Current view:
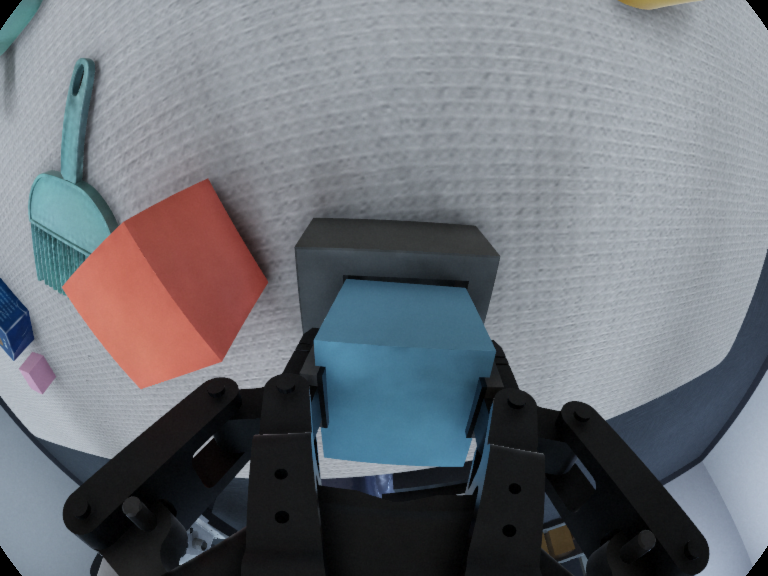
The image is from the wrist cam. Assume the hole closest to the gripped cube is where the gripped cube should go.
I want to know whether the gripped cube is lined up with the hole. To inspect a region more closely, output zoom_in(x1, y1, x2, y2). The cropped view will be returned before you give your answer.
zoom_in(290, 200, 550, 460)
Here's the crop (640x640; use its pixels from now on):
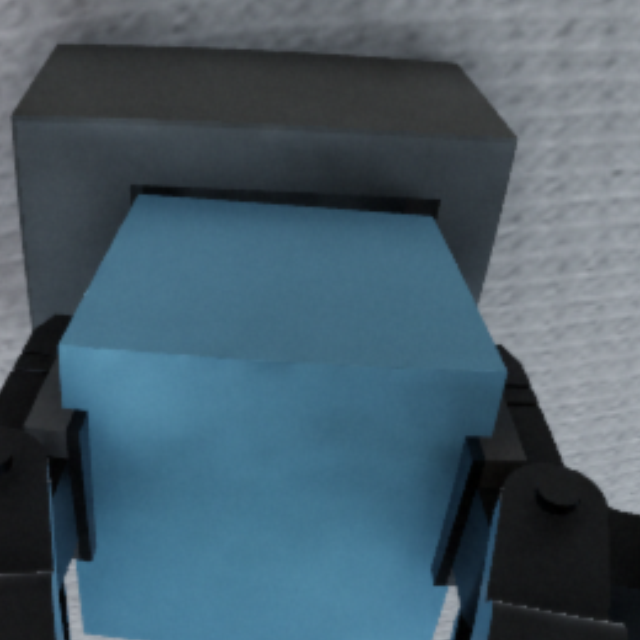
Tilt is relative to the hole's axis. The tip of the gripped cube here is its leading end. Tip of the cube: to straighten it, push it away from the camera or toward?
Toward
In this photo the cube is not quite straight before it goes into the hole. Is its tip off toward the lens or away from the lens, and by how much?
Away from the lens, 10°
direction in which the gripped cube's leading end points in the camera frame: [0.07, -0.34, 0.94]
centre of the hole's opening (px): (276, 319)
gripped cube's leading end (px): (275, 337)
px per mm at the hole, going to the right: 5.4
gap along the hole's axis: 6.3 mm
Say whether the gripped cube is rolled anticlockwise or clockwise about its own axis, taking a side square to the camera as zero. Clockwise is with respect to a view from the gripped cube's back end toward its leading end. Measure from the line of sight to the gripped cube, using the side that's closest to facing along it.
clockwise
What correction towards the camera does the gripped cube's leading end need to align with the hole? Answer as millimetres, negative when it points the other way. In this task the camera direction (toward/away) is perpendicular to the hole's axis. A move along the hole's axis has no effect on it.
-0.8
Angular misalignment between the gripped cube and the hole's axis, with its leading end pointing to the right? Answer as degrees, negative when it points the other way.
3
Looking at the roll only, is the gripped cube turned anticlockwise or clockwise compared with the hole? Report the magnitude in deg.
0 degrees
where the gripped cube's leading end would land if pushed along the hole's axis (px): (273, 316)
